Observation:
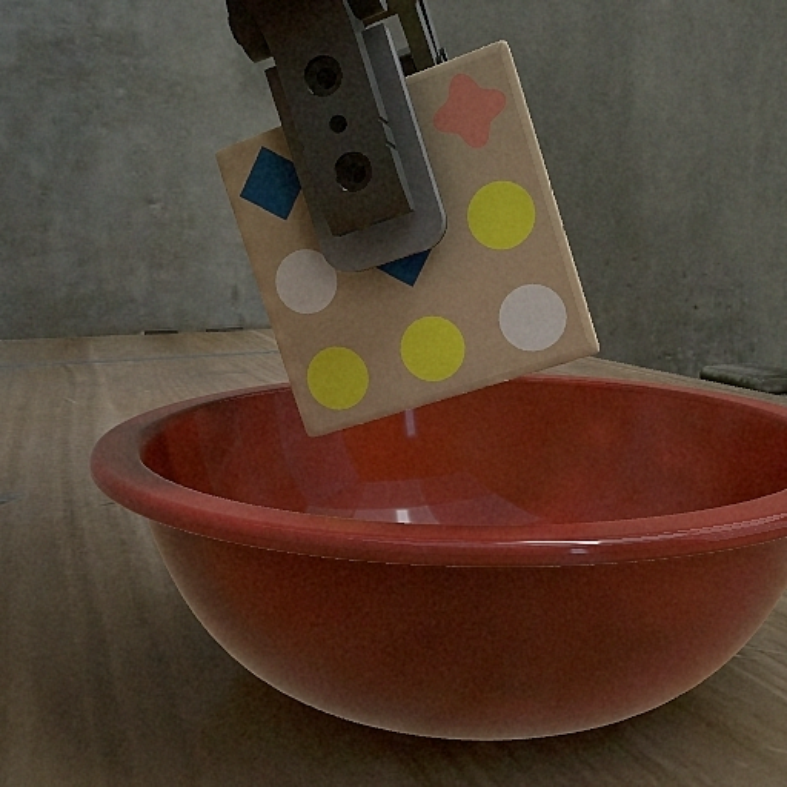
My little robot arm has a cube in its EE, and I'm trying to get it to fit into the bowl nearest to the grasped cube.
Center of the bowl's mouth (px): (469, 423)
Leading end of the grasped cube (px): (466, 379)
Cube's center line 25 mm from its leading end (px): (431, 266)
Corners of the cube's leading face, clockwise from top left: (307, 441), (372, 397), (593, 330), (601, 354)
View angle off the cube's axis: 85°
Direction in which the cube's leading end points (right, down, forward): [0.30, 0.95, 0.08]
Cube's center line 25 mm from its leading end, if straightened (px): (466, 260)
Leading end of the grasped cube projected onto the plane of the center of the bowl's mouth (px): (466, 435)
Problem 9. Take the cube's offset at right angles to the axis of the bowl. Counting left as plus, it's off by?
0.7 mm
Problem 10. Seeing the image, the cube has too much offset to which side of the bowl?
The left
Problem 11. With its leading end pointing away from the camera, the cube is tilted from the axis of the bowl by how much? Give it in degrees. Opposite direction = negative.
-3
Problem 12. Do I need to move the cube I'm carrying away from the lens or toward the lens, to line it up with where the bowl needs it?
I need to move it away from the lens.
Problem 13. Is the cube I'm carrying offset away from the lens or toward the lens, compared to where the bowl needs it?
It's offset toward the lens.
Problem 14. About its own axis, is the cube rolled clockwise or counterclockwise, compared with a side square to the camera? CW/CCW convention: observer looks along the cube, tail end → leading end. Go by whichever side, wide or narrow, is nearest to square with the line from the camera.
Clockwise
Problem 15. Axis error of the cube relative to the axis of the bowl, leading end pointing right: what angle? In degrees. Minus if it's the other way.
17
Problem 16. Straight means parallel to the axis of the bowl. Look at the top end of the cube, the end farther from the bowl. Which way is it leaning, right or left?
Left
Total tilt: 18°
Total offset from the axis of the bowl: 1.31 cm
